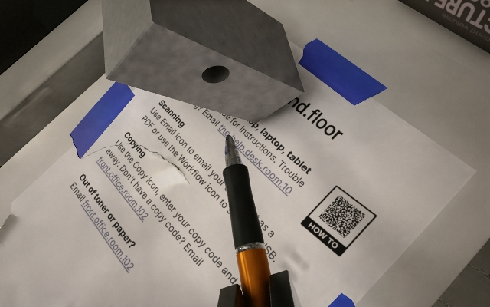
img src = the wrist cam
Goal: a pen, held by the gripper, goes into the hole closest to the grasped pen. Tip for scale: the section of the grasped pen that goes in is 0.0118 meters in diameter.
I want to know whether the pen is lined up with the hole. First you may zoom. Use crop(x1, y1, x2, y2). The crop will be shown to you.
crop(80, 60, 310, 290)
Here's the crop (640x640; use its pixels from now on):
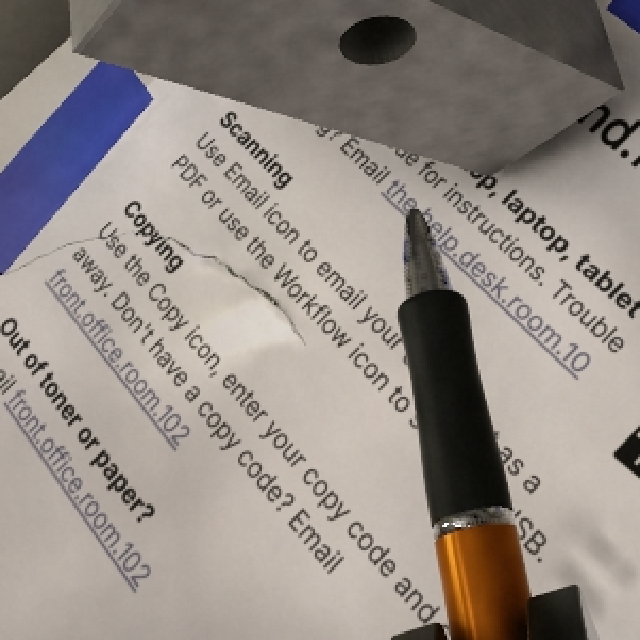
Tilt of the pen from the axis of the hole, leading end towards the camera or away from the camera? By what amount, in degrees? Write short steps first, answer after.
If it were straight, the pen would be seen about 65° from end-on
It's seen about 58° from end-on
Its rear end leans 65 - 58 = 7° towards the camera, so its leading end points away from the camera
Answer: 7° away
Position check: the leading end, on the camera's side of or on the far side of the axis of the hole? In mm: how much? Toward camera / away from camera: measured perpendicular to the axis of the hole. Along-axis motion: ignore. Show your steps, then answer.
Leading end at (413, 212), hole at (378, 41)
Gap along the axis ≈ 33.2 mm
Pushed straight in, it lands at (380, 53)
Its miss has a component of 12.7 px away from the camera
Scale that way ≈ 3.27 px/mm
Offset = 12.7 / 3.27 = 3.9 mm
Answer: 3.9 mm to the far side
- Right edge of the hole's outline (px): (416, 33)
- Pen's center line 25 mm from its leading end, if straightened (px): (441, 348)
